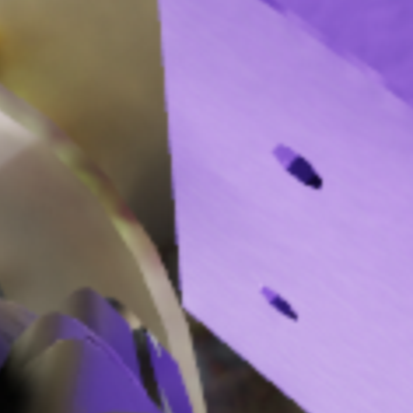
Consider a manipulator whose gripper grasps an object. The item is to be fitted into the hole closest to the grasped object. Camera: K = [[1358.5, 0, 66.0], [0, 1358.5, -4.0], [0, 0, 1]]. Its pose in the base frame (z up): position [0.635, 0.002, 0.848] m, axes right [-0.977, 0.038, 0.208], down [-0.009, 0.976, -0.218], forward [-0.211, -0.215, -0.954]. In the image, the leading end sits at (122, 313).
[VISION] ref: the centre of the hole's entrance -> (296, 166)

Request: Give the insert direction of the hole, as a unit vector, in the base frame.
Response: [-0.72, -0.70, 0.00]
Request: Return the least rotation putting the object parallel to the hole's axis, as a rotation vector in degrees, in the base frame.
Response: [-6, 6, -1]
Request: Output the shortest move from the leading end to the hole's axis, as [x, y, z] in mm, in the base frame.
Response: [-2.3, 2.3, 2.5]
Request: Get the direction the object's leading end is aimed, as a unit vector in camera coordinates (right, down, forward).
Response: [0.63, -0.64, 0.43]
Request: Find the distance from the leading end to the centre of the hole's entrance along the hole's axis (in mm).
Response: 27
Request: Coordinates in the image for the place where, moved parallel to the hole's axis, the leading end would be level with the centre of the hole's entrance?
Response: (269, 148)
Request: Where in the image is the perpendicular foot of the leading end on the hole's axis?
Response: (148, 334)
